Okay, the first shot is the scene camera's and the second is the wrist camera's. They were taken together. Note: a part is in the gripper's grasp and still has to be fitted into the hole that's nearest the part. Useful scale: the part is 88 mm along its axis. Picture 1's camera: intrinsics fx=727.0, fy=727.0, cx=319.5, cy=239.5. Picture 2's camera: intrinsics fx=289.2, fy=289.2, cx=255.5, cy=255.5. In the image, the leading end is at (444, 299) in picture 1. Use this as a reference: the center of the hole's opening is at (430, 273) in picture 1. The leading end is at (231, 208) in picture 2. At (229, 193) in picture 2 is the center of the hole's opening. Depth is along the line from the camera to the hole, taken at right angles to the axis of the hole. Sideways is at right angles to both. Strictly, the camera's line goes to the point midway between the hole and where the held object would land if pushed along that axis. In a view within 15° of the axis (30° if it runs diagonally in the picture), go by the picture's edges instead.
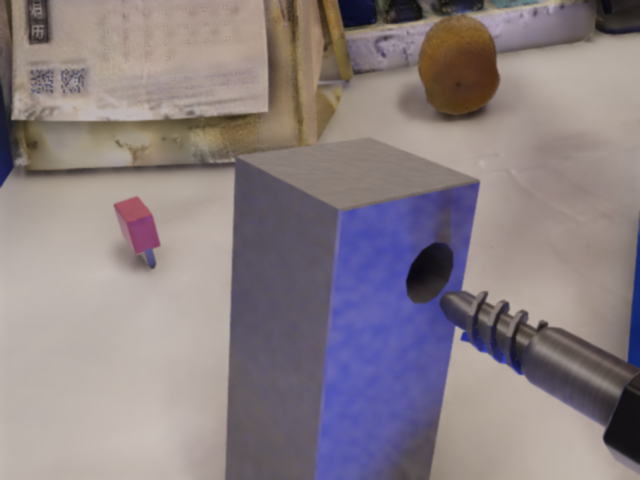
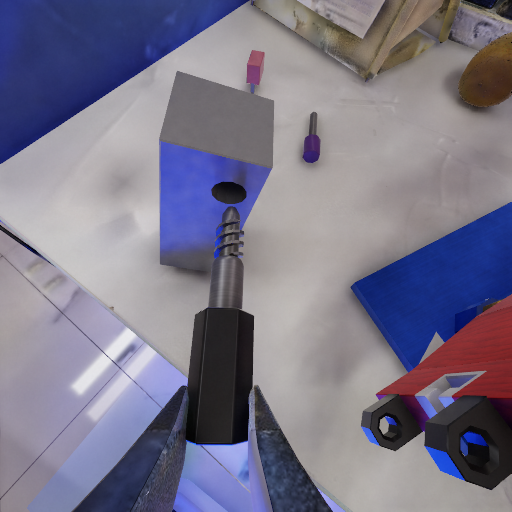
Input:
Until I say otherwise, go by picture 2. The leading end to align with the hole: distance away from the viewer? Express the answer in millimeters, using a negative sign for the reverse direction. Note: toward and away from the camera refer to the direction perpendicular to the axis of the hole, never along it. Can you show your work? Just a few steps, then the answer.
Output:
Picture 2: leading end at (231, 208), hole at (229, 193)
Picture 1: leading end at (444, 299), hole at (430, 273)
Let g be the gap along the axis, d the offset away from picture 2's camera, and s the offset to the right in picture 2
s ≈ 1.8 mm
In picture 2 it looks 6.3 mm out along the axis: 0.79 g + 0.61 d - 0.01 s = 6.3
In picture 1 it looks 3.7 mm across the axis (down is positive): 0.77 d - 0.64 s = 3.7
Solving: g = 3.1 mm, d = 6.3 mm
=> -6.3
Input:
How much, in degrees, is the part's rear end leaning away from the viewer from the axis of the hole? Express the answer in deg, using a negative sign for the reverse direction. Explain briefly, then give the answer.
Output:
If it were straight, the part would be seen about 55° from end-on
It's seen about 56° from end-on
Its rear end leans 56 - 55 = 1° away from the viewer, so its leading end points toward the viewer
=> 1
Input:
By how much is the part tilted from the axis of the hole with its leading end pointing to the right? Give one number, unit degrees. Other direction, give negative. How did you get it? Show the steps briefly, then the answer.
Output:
Leading end at (231, 208)
50 mm back along its center line: (224, 321)
If it were straight, that would be at (221, 320)
The difference has a component of 3.4 px to the right
At about 2.7 px/mm, that's 3.4 / 2.7 = 1.3 mm
Its rear end leans asin(1.3 / 50) = 1° that way, so its leading end points to the left
=> -1
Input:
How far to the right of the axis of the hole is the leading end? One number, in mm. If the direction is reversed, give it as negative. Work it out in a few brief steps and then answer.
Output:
Leading end at (231, 208), hole at (229, 193)
Gap along the axis ≈ 3.1 mm
Pushed straight in, it lands at (232, 202)
Its miss has a component of 4.1 px to the right
Scale that way ≈ 2.29 px/mm
Offset = 4.1 / 2.29 = 1.8 mm
=> 1.8
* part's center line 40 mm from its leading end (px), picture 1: (600, 385)
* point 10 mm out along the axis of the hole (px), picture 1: (463, 291)
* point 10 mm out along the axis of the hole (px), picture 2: (227, 212)
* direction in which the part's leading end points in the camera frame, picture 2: [0.02, -0.91, 0.42]
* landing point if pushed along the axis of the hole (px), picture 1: (435, 293)
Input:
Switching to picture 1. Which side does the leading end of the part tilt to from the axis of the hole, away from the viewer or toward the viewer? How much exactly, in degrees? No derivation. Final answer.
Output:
toward, 2°
